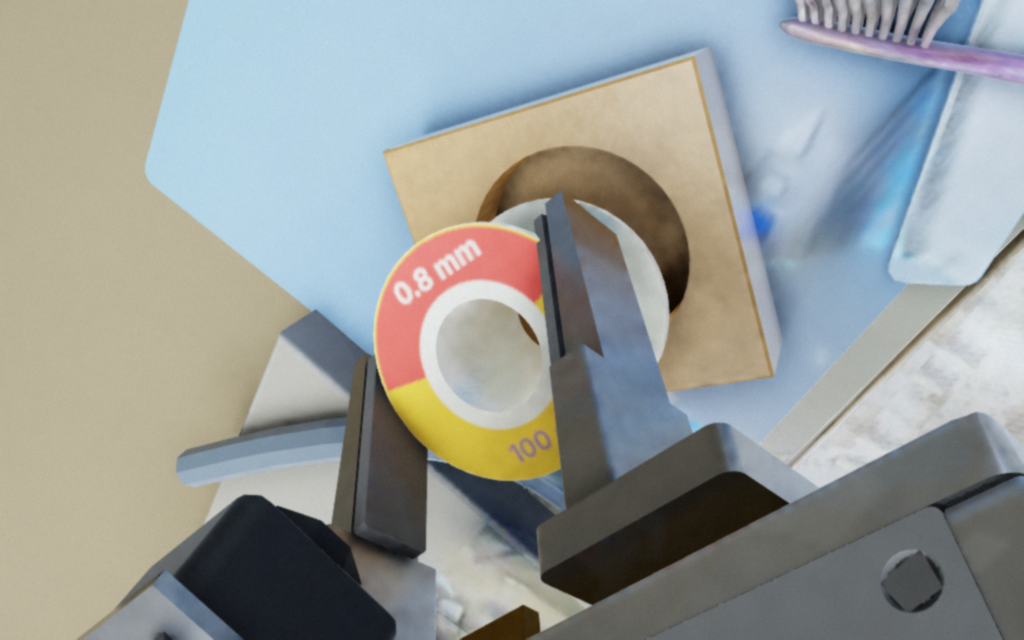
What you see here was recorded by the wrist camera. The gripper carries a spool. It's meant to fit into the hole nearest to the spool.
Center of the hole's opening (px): [576, 258]
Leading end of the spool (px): [559, 308]
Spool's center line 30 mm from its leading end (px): [505, 344]
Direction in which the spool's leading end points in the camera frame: [0.40, -0.24, 0.88]
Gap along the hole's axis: 6.2 mm
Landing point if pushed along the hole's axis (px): [568, 299]
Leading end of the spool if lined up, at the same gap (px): [568, 266]
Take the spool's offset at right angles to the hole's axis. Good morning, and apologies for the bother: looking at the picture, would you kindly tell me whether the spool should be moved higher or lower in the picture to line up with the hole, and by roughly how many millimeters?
Higher, by 10.3 mm
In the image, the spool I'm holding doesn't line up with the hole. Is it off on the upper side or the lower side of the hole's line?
lower
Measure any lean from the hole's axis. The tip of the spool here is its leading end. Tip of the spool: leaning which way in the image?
Right
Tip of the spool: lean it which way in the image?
Left
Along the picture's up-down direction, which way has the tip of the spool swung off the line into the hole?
Downward
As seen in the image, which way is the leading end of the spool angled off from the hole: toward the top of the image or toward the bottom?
bottom
